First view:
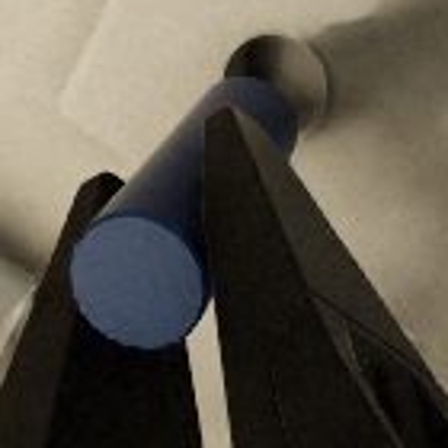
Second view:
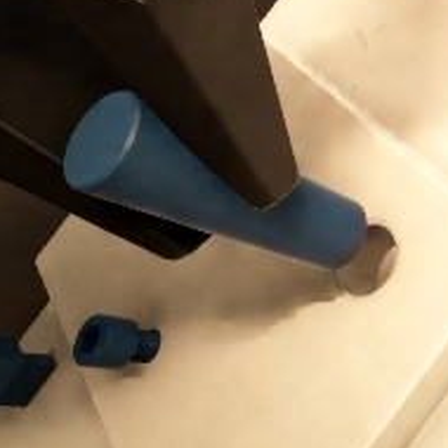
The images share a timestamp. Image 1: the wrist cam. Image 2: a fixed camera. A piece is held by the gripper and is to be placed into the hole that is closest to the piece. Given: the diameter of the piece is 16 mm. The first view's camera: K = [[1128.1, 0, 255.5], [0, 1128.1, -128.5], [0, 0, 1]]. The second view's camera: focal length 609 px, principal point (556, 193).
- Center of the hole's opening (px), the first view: (274, 86)
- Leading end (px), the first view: (246, 126)
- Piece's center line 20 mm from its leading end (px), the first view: (209, 178)
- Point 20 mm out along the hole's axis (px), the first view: (245, 128)
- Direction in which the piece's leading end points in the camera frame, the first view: [0.24, -0.13, 0.96]
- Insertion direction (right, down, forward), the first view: [0.23, -0.12, 0.97]
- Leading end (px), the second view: (338, 234)
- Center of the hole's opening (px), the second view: (366, 259)
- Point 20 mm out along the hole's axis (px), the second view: (298, 235)
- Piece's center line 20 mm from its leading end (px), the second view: (261, 203)
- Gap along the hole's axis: 11.8 mm
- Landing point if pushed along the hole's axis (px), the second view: (375, 248)
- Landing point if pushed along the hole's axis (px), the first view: (263, 102)
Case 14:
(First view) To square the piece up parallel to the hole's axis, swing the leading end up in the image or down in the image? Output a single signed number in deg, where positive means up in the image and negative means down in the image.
-1
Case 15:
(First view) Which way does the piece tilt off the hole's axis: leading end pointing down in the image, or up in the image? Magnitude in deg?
1° up
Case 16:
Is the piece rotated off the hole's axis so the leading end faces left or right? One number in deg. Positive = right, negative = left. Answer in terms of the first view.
0
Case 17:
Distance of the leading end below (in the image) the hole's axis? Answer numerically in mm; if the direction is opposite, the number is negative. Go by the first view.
2.8
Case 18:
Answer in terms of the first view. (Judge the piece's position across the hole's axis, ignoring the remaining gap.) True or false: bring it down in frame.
False
